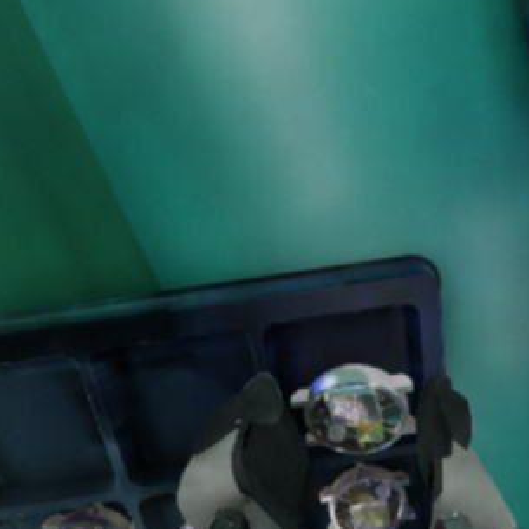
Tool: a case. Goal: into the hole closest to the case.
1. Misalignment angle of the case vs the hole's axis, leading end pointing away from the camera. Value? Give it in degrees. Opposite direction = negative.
-13.5
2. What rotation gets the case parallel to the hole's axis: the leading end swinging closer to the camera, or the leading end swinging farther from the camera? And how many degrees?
farther, 13.5 deg
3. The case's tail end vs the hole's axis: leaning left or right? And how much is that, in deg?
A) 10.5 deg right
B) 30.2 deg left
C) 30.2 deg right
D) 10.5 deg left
D
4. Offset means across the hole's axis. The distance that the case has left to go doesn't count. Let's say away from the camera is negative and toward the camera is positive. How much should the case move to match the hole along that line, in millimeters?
-1 mm
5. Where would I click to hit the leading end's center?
(355, 400)
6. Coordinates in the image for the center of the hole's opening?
(349, 386)
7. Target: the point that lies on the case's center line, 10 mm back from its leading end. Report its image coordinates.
(356, 421)
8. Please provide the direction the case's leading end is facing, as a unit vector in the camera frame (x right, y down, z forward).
[0.05, -0.52, 0.86]
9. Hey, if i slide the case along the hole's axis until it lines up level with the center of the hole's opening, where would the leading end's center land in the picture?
(350, 383)
